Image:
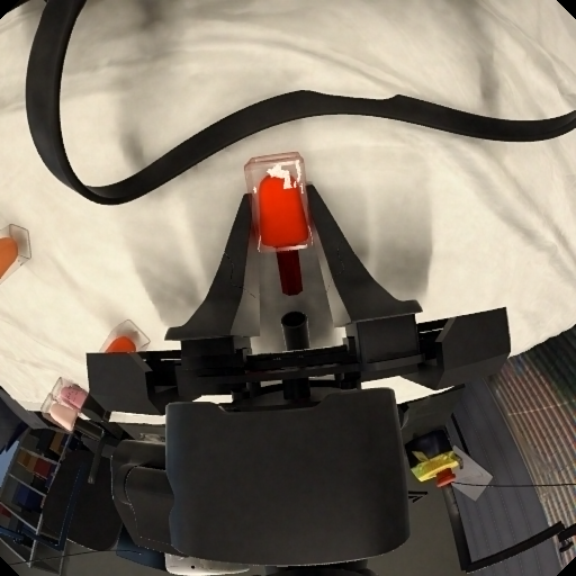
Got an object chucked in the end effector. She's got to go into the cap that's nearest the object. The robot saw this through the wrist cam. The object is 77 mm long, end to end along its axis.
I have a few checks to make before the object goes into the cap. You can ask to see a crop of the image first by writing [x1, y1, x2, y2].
[240, 210, 380, 350]
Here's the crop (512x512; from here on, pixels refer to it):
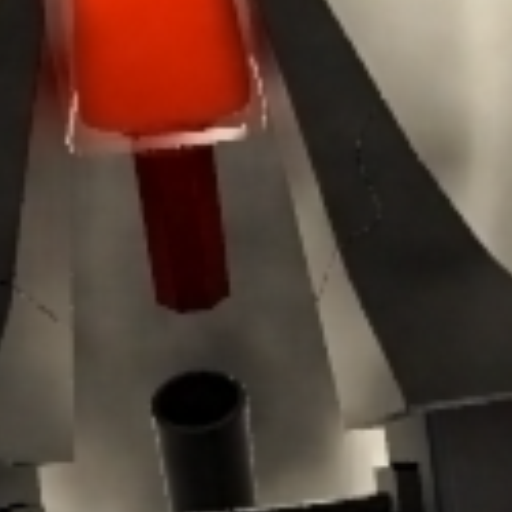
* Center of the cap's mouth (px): (197, 399)
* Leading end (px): (192, 290)
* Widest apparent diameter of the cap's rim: 82 px
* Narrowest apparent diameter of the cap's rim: 53 px
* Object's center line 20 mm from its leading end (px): (177, 181)
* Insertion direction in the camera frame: [0.13, 0.83, 0.55]
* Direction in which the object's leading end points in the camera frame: [0.12, 0.82, 0.56]
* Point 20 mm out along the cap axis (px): (183, 304)
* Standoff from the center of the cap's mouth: 21.1 mm
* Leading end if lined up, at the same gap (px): (182, 298)
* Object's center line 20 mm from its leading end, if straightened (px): (176, 181)
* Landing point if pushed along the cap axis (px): (207, 390)
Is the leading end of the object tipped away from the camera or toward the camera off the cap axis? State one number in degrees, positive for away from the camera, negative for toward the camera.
+1
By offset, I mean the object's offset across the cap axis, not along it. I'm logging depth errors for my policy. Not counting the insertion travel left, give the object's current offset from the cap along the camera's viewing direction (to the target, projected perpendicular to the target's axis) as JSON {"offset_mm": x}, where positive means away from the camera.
{"offset_mm": 2.0}
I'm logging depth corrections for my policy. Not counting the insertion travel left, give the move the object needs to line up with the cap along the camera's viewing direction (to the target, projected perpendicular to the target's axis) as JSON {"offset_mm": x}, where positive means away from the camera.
{"offset_mm": -2.0}
